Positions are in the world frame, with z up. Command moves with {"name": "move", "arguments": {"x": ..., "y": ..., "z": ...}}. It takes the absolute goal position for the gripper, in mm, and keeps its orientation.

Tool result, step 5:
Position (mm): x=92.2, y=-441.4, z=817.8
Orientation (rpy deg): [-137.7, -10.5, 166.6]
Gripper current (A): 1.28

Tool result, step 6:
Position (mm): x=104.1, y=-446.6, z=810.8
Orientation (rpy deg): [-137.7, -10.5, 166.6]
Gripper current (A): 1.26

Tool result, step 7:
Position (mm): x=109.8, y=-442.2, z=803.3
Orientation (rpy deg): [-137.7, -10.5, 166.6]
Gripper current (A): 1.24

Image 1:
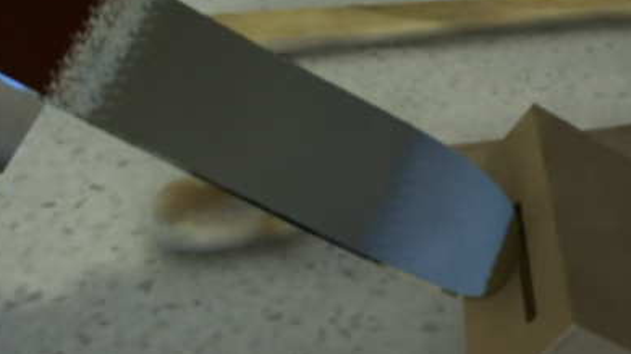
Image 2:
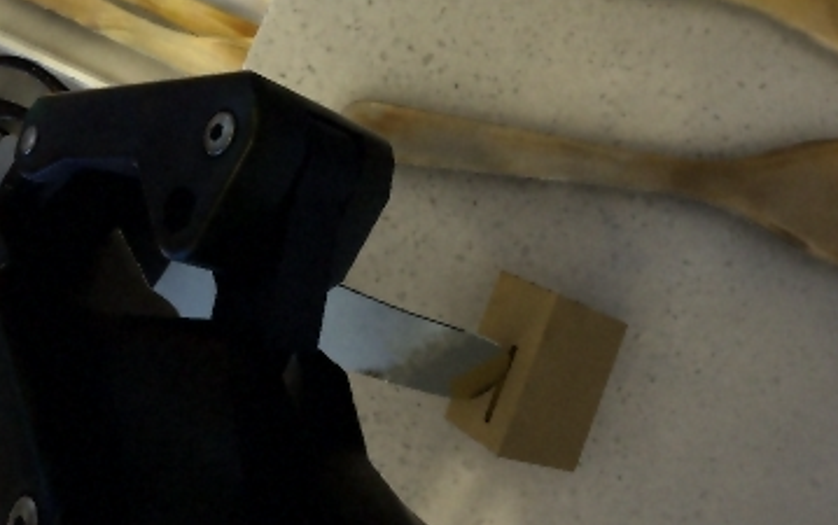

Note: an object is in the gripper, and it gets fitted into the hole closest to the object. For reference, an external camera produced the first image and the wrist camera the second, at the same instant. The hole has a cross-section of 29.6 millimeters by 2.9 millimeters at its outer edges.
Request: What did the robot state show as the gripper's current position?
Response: x=109.8, y=-442.2, z=803.3
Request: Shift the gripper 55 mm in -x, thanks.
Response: {"name": "move", "arguments": {"x": 54.8, "y": -442.2, "z": 803.3}}
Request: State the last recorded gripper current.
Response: 1.24 A
